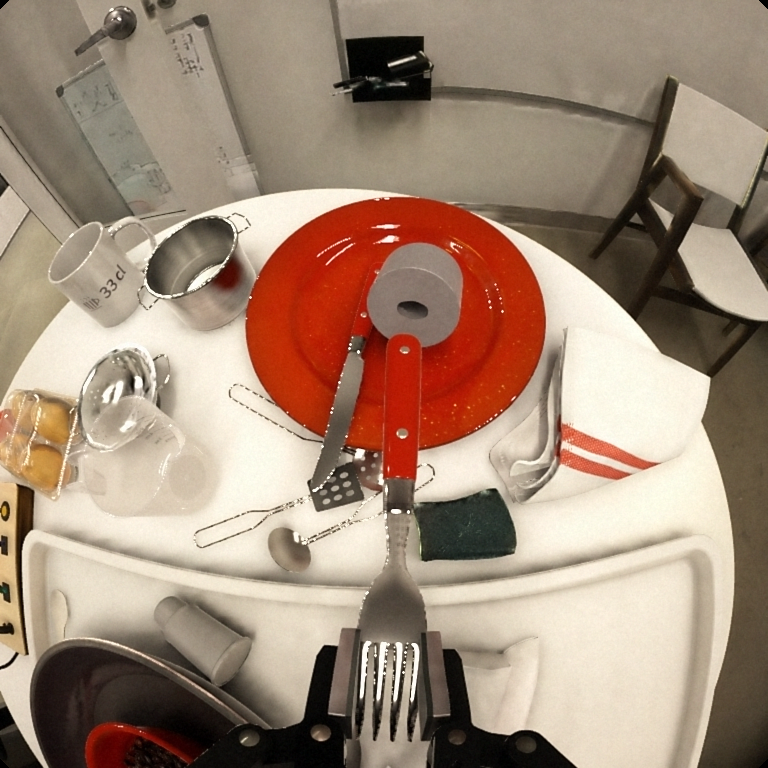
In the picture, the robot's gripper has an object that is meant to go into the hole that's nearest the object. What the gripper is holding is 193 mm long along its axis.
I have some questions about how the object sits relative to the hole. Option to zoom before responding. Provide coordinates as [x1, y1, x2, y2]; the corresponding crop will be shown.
[310, 230, 510, 430]
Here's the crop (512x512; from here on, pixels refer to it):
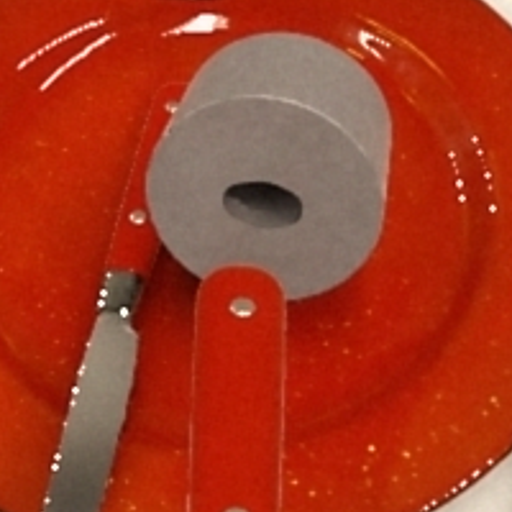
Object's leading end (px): (241, 271)
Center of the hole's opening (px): (262, 205)
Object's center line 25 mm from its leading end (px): (239, 355)
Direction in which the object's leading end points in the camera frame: [0.06, -0.76, 0.65]
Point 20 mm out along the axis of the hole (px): (248, 249)
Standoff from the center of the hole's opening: 35.1 mm
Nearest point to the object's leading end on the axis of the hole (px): (237, 287)
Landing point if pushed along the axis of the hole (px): (266, 190)
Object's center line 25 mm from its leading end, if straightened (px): (219, 343)
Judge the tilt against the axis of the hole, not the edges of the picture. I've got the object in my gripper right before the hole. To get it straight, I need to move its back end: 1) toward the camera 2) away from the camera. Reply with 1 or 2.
1
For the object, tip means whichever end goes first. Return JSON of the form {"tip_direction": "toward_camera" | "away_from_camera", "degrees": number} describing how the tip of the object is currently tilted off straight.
{"tip_direction": "toward_camera", "degrees": 4.0}
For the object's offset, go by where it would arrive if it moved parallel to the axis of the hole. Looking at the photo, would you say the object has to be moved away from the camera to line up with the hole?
Yes
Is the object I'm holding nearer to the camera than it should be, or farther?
It's nearer than it should be.
